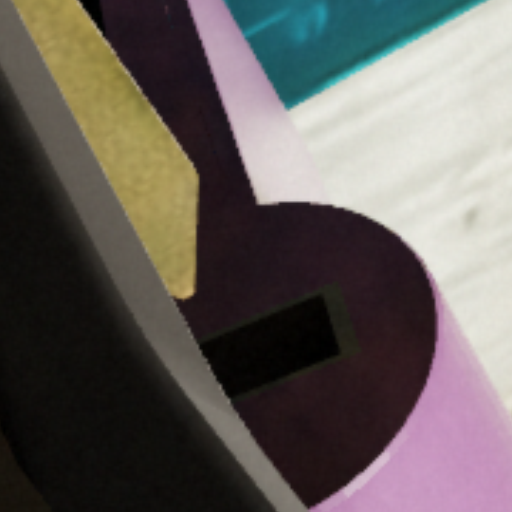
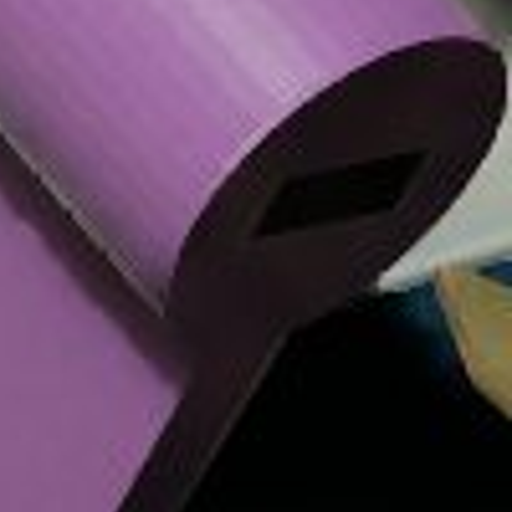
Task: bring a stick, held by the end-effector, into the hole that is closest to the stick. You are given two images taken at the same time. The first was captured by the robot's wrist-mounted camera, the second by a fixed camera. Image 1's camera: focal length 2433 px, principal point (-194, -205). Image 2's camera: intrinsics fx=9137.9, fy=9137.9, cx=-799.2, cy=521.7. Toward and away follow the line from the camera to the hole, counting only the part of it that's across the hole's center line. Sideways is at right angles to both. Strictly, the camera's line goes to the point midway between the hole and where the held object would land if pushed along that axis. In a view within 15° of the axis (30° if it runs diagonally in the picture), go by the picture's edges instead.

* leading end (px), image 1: (183, 287)
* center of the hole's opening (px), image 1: (235, 362)
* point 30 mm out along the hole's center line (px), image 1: (42, 58)
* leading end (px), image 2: (440, 273)
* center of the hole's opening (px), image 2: (339, 194)
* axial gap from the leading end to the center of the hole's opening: 0.0100 m
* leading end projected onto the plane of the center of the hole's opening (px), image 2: (349, 172)
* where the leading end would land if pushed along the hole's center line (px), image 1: (244, 383)
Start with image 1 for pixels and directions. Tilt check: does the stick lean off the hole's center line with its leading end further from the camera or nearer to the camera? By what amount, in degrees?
further, 7°
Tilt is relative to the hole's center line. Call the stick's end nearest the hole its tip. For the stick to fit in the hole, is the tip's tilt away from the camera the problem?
Yes
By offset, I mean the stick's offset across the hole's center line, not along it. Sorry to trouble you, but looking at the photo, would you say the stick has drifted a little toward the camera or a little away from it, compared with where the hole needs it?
toward
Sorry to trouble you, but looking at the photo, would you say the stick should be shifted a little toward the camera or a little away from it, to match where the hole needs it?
away
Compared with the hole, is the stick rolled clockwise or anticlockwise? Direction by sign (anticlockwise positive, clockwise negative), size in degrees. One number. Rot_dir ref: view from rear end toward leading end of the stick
+11
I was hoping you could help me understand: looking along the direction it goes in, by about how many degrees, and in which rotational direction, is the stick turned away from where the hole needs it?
11° counterclockwise
